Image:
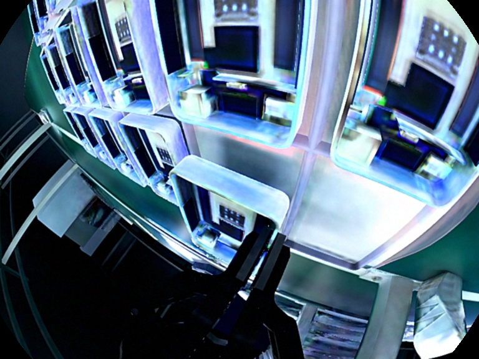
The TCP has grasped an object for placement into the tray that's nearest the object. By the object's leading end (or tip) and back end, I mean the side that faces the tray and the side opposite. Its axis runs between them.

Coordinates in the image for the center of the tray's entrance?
[241, 194]
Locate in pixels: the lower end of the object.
[233, 219]
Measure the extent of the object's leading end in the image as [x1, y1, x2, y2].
[187, 150, 292, 259]
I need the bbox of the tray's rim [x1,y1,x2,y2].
[182, 118, 308, 243]
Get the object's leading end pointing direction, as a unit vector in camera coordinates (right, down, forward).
[0.46, -0.64, 0.61]
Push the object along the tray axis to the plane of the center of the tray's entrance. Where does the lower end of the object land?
[244, 200]
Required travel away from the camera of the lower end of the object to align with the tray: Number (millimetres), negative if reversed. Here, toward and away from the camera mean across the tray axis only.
-5
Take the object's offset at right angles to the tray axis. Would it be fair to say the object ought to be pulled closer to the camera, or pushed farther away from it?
pulled
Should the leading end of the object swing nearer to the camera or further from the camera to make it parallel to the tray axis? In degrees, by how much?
4 deg nearer
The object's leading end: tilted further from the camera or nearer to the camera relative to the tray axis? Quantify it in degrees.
4 deg further
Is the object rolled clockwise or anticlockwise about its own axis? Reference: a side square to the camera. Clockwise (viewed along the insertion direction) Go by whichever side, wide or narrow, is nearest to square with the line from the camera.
anticlockwise
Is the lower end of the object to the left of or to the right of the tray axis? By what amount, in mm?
5 mm right
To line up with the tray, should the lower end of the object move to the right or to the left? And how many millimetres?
5 mm left
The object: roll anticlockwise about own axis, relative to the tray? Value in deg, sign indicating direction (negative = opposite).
-5
